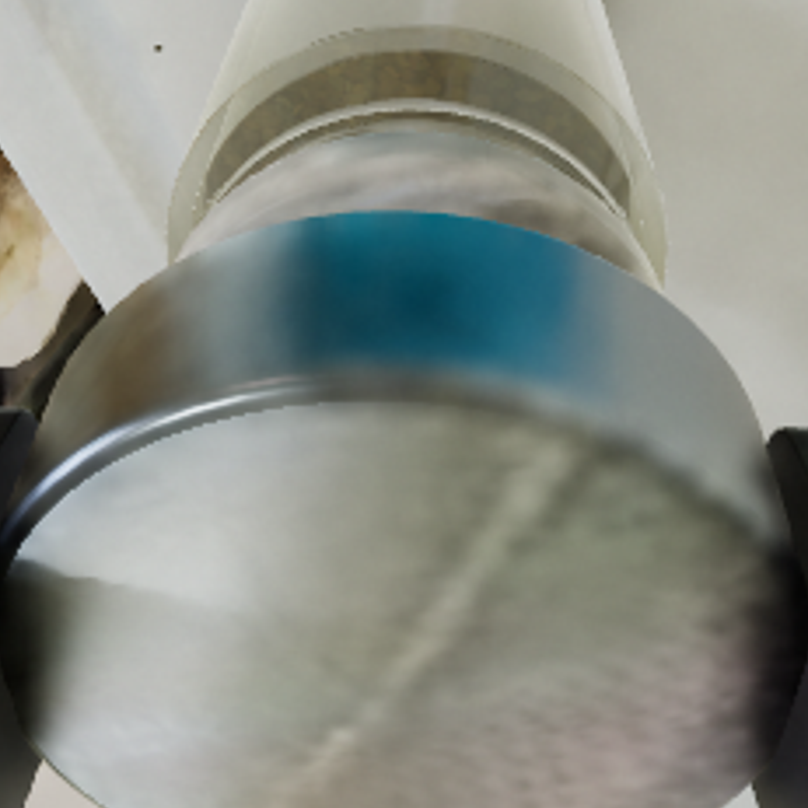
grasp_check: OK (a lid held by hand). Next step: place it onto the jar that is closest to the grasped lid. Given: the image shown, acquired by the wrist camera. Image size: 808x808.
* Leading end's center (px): [399, 508]
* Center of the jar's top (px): [409, 408]
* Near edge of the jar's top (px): [420, 163]
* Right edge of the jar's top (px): [678, 420]
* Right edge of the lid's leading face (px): [757, 525]
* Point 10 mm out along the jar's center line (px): [405, 501]
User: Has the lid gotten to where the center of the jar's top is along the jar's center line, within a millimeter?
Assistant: No
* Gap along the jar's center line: 12.7 mm
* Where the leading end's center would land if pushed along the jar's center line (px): [405, 388]
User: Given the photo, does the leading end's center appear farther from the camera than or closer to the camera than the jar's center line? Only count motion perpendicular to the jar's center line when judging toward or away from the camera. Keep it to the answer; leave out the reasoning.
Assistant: Closer
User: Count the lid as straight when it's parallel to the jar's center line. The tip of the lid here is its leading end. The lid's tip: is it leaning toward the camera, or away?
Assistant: toward
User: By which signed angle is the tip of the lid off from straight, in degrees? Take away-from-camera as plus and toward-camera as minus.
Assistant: -4°
